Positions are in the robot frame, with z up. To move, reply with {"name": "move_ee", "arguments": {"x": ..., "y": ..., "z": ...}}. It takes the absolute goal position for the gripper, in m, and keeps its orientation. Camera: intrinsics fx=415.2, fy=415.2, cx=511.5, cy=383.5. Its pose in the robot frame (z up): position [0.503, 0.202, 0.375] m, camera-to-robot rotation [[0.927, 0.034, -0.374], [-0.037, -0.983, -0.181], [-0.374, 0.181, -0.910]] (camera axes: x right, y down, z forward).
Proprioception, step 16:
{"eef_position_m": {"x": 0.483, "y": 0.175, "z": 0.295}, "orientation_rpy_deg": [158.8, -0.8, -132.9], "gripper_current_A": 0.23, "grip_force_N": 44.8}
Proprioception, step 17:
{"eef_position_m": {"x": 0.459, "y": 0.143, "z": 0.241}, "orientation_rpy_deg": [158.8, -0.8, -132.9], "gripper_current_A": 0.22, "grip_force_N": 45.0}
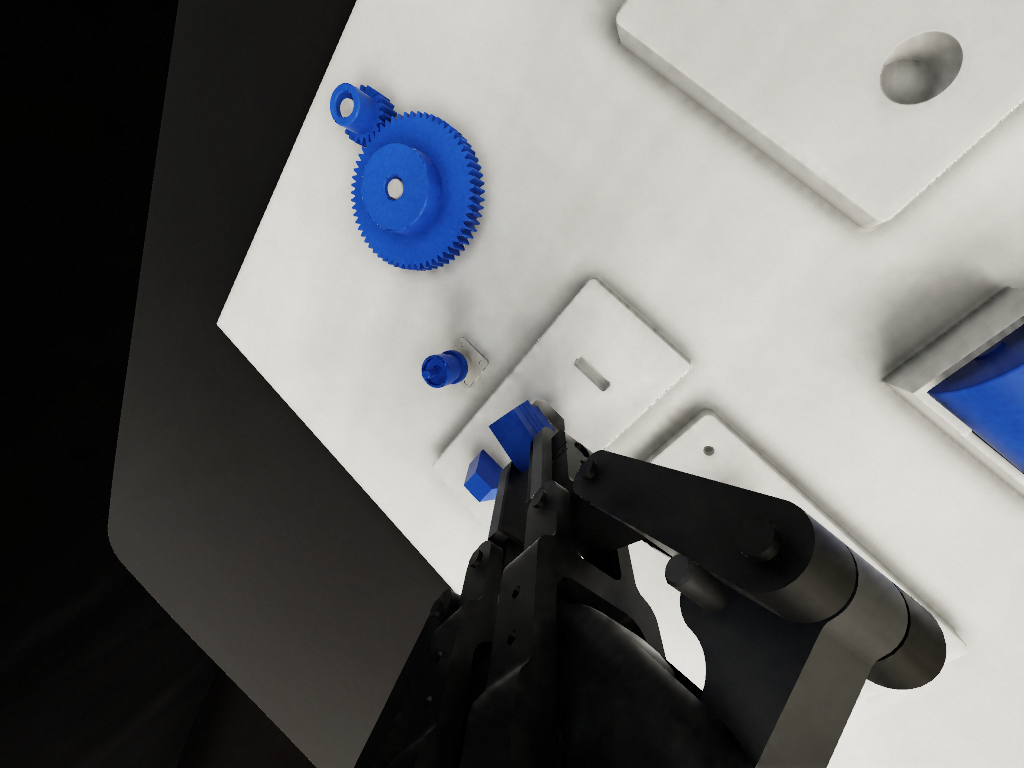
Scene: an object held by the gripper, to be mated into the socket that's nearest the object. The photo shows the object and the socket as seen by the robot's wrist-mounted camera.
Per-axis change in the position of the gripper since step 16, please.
{"x": -0.024, "y": -0.032, "z": -0.054}
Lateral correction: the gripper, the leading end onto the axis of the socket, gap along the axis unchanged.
{"name": "move_ee", "arguments": {"x": 0.461, "y": 0.145, "z": 0.241}}
